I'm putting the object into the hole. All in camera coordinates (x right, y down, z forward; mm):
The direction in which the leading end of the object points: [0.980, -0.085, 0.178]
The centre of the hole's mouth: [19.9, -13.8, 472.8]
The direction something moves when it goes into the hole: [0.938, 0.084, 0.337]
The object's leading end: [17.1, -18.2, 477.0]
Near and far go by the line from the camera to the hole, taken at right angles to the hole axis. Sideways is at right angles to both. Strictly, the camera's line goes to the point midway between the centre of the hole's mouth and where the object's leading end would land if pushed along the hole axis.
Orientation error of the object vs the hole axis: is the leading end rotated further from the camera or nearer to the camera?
nearer

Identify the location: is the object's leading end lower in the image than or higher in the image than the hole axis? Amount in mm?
4.0 mm higher

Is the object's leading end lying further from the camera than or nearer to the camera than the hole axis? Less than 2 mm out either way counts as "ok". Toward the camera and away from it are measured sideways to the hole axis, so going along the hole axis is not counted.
further

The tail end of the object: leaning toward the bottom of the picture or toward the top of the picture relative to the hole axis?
down
